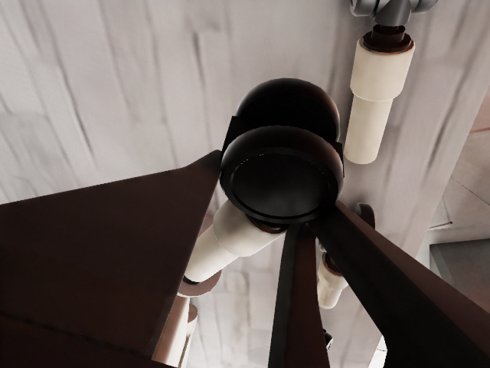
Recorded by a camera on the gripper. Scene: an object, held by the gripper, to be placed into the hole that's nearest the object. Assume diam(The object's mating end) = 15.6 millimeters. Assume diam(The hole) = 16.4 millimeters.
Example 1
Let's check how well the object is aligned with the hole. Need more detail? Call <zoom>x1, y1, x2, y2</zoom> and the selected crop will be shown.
<zoom>150, 200, 280, 330</zoom>
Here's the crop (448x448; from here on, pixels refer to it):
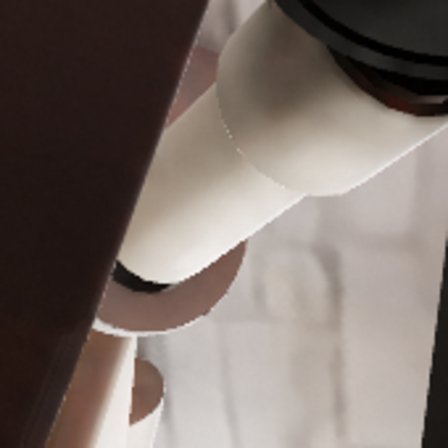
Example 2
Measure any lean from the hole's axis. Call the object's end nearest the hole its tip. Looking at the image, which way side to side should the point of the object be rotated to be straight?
Right
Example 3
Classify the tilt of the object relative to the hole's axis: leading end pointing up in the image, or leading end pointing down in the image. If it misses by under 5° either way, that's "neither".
Down
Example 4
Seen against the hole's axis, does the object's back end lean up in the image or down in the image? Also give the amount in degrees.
Up, 14°
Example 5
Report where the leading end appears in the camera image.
(159, 222)
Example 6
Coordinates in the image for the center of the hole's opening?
(152, 229)
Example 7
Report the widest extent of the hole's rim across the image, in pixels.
126 px
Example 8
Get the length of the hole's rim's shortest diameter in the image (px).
119 px
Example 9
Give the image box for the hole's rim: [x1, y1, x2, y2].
[91, 169, 211, 293]
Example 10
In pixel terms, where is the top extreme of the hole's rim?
(155, 168)
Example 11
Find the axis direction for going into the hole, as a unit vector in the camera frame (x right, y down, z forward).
[-0.25, 0.33, 0.91]
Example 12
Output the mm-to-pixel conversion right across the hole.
7.3
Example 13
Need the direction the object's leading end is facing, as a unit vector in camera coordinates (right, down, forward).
[-0.50, 0.51, 0.70]
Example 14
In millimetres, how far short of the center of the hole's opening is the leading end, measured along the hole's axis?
Can't tell exactly when looking along the axis: probably 6 to 23 mm. A side view would settle it.
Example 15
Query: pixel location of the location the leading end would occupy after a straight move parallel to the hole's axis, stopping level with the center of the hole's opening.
(150, 230)
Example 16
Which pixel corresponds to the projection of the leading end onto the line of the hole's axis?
(162, 221)
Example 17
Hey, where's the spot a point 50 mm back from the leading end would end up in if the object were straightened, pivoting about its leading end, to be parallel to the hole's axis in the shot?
(225, 165)
